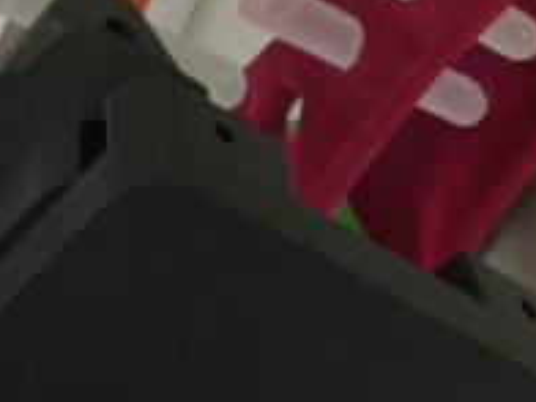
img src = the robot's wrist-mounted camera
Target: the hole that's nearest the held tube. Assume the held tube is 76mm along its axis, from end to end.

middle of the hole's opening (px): (278, 110)
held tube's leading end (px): (239, 92)
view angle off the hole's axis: 47°
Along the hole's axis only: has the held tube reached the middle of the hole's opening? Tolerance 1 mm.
no
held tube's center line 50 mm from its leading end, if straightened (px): (58, 12)
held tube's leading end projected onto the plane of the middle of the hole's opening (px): (270, 105)
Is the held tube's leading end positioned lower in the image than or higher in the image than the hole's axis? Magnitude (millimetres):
0 mm
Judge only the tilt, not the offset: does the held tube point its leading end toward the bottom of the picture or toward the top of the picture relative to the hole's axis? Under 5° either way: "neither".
neither
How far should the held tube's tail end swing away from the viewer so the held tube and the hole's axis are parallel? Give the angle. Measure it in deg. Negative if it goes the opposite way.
-1
